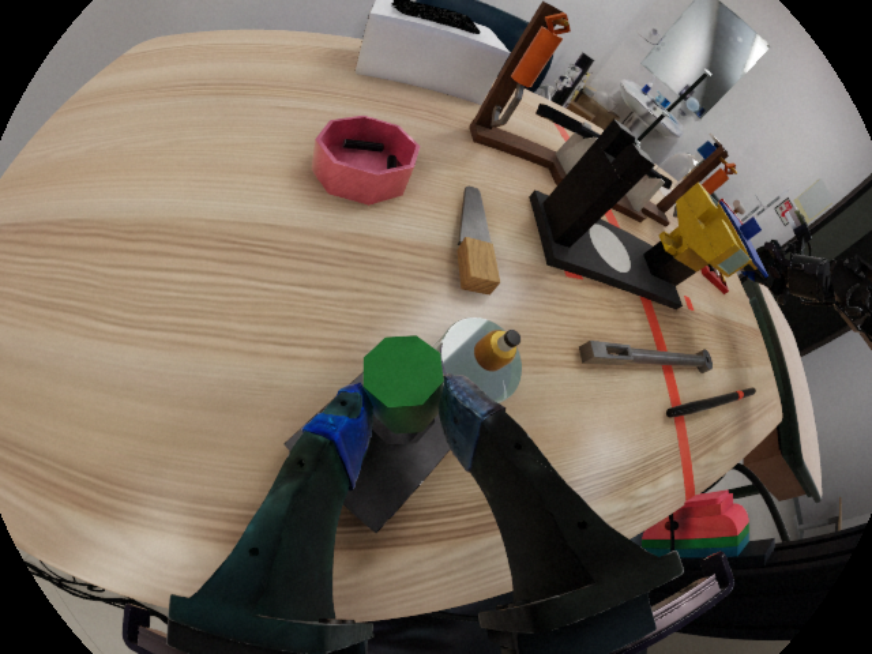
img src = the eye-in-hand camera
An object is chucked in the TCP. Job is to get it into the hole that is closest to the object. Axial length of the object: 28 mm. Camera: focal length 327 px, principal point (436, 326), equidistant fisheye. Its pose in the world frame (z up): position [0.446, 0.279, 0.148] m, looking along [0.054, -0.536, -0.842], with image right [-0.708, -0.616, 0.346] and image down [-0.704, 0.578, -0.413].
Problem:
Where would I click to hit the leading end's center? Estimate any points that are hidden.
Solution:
(406, 402)

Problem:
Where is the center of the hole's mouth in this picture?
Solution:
(400, 408)

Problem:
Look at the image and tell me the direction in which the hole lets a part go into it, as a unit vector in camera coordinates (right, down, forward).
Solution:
[-0.35, 0.41, 0.84]

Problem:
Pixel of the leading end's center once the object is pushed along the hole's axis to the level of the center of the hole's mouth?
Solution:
(400, 407)

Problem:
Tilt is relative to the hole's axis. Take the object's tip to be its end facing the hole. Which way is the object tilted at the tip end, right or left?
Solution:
Right

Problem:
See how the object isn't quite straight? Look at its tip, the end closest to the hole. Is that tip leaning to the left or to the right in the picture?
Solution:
Right

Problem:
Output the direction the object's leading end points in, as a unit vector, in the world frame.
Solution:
[-0.33, -0.09, -0.94]

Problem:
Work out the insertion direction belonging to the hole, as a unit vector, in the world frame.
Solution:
[0.00, 0.00, -1.00]

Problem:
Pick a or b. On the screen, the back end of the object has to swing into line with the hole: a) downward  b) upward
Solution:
a
